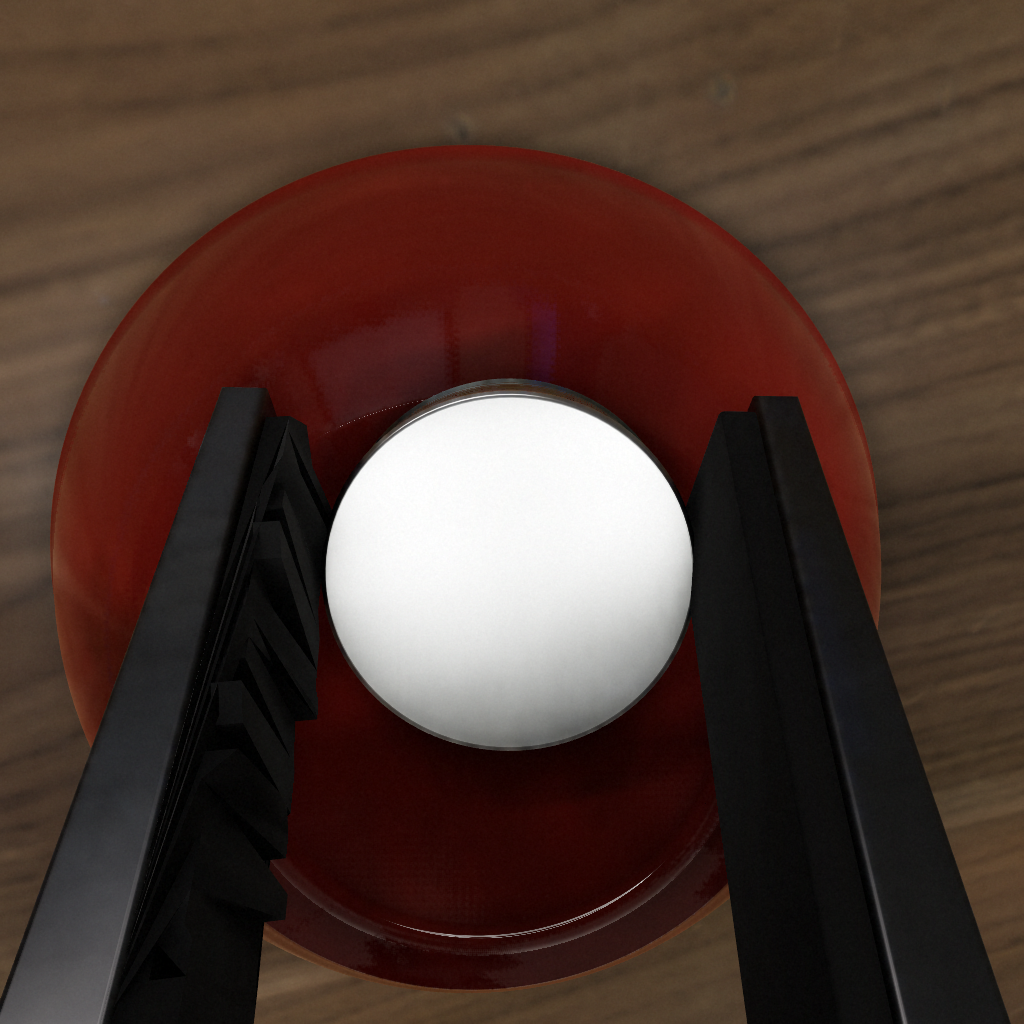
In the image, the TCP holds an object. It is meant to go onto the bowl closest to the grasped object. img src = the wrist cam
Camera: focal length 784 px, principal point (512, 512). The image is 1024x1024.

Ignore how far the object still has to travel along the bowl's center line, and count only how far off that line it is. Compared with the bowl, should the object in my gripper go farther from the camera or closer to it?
It should go farther from the camera.

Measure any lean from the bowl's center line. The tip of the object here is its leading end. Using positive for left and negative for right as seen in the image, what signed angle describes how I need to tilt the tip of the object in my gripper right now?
3°

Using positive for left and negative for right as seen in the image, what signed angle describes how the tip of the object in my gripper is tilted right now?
-3°

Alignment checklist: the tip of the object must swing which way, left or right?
left

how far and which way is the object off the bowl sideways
5.0 mm right

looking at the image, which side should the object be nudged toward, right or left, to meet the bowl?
left

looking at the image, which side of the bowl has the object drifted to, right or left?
right

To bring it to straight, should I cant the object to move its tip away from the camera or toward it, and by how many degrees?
Tip toward the camera, 2°
